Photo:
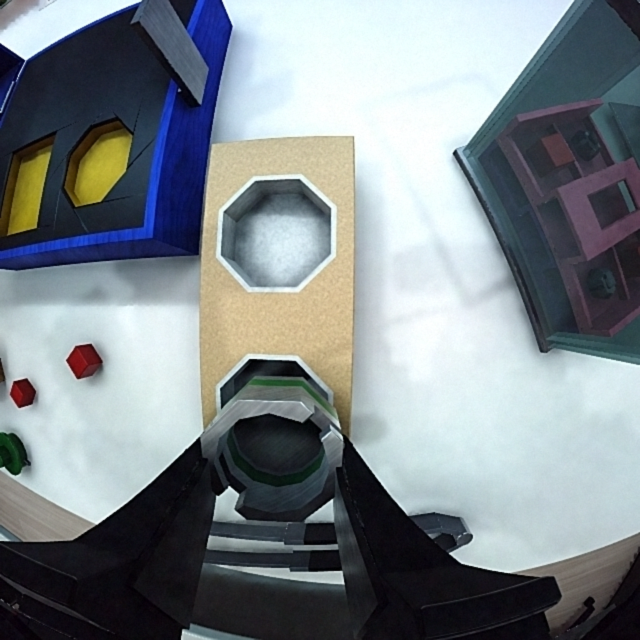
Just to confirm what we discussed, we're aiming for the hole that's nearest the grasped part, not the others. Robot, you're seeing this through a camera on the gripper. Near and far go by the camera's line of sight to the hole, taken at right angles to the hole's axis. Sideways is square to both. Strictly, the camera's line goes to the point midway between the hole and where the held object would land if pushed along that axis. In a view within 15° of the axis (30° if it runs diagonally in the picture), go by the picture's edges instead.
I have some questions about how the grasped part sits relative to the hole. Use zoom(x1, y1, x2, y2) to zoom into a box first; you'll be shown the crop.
zoom(200, 310, 400, 510)
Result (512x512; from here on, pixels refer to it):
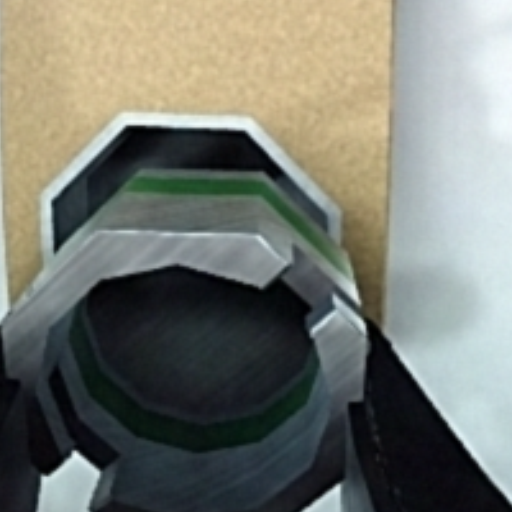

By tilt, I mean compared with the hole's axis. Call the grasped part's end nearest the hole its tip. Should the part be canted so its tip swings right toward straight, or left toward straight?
Right

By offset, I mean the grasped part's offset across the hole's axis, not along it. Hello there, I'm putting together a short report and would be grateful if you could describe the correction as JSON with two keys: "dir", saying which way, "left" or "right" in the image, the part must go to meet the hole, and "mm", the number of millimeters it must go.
{"dir": "left", "mm": 5.4}

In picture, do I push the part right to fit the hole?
No

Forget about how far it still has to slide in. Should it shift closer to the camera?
Yes

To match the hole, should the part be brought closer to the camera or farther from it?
Closer

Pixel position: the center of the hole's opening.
x=185, y=265

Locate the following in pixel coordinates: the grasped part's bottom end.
x=204, y=305

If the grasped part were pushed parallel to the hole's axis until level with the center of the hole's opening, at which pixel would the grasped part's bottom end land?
x=212, y=289

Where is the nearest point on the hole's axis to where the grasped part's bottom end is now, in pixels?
x=176, y=280

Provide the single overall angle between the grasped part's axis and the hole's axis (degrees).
5 deg
